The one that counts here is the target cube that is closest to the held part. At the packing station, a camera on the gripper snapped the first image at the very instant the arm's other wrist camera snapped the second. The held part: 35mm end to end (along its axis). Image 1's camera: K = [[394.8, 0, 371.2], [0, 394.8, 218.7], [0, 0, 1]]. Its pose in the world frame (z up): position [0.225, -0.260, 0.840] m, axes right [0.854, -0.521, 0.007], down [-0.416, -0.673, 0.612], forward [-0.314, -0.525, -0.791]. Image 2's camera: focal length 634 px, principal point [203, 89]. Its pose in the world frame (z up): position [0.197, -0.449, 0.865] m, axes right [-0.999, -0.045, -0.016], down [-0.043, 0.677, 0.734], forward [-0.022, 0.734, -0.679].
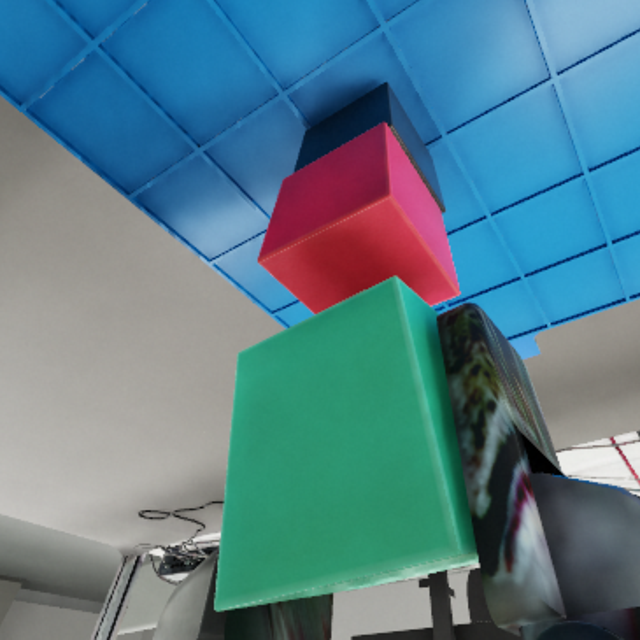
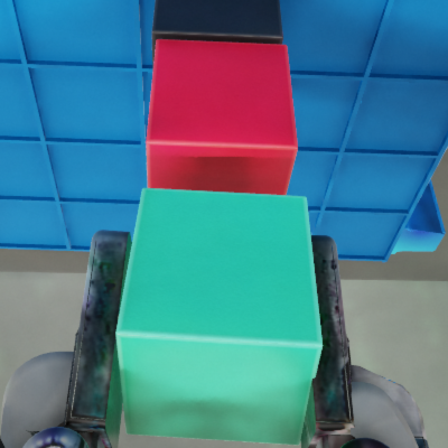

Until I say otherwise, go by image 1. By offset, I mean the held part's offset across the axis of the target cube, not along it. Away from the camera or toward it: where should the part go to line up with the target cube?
Toward it
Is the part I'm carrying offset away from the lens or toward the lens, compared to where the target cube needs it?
It's offset away from the lens.
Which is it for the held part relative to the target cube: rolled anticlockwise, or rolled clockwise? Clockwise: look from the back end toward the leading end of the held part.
anticlockwise
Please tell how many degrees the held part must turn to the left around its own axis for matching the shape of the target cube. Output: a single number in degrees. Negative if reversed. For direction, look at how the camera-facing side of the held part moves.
-2
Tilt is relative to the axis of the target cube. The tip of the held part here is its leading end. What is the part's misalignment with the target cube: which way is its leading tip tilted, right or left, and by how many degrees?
Left, 8 degrees
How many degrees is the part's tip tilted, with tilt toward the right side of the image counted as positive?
-8°
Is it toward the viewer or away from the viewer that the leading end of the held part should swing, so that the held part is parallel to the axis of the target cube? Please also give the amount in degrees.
away, 8°
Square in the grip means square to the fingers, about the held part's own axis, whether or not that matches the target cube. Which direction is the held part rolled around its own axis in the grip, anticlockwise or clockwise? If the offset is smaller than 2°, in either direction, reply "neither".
neither
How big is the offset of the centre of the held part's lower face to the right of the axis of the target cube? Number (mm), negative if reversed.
0.5
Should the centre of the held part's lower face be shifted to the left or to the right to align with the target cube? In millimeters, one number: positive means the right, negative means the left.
-0.5
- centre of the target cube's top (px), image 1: [362, 279]
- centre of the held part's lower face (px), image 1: [364, 347]
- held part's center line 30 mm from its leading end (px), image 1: [390, 533]
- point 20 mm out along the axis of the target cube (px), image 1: [361, 354]
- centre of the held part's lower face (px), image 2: [221, 245]
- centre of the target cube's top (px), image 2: [217, 188]
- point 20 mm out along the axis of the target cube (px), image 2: [217, 262]
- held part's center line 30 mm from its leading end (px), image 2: [216, 369]
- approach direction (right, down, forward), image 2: [0.02, -0.73, 0.68]
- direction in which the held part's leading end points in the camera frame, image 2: [0.05, -0.59, 0.81]
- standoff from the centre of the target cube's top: 16.9 mm
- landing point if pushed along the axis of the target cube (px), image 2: [220, 183]
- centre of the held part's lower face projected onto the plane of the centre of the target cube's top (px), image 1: [364, 285]
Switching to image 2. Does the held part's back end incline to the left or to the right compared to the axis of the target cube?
left
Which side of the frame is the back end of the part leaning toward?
Left
